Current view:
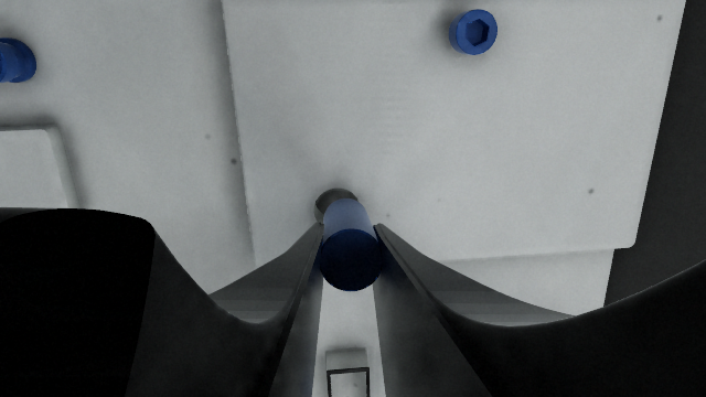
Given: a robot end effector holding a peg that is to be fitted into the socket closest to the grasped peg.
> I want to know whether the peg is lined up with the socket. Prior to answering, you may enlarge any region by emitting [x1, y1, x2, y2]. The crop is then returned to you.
[240, 160, 460, 380]
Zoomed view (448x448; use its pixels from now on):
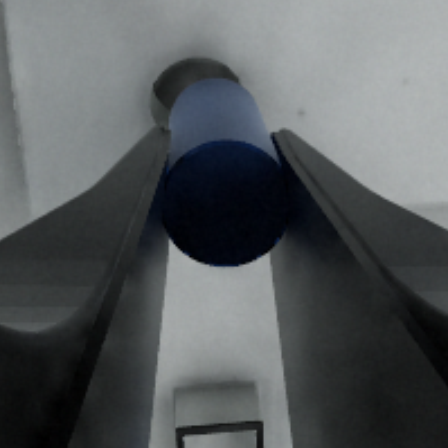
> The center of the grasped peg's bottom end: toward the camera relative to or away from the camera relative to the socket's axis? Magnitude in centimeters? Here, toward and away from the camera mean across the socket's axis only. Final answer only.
0.2 cm away
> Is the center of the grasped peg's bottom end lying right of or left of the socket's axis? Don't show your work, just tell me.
right
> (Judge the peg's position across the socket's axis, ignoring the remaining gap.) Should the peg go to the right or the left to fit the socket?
It should go to the left.
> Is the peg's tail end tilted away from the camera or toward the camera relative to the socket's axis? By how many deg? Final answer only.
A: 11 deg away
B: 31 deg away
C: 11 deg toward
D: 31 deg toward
C
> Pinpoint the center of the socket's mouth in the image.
(197, 102)
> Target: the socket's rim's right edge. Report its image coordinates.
(244, 95)
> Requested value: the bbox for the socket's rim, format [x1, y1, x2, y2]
[150, 59, 243, 145]
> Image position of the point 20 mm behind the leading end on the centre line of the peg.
(218, 148)
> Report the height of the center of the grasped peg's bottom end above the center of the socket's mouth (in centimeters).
0.5
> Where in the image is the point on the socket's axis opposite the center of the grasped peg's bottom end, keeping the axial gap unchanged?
(198, 112)
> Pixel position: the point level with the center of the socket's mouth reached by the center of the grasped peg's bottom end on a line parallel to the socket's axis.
(213, 112)
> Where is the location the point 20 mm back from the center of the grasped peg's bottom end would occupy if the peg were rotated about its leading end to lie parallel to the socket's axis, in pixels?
(223, 171)
